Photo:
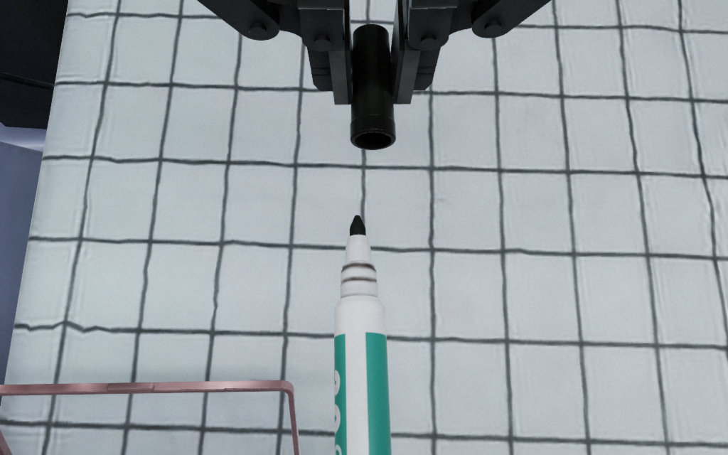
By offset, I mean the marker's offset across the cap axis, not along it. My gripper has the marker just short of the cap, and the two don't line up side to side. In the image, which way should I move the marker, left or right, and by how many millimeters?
Right, 5.9 mm
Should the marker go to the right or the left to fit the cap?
It should go to the right.
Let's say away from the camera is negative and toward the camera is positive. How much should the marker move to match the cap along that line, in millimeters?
-2.0 mm
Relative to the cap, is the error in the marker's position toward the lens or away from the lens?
Toward the lens
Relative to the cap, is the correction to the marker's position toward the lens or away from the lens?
Away from the lens
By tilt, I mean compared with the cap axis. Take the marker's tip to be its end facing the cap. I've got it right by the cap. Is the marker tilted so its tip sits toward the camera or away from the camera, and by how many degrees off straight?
Tip away from the camera, 4°
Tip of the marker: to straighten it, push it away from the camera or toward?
Toward
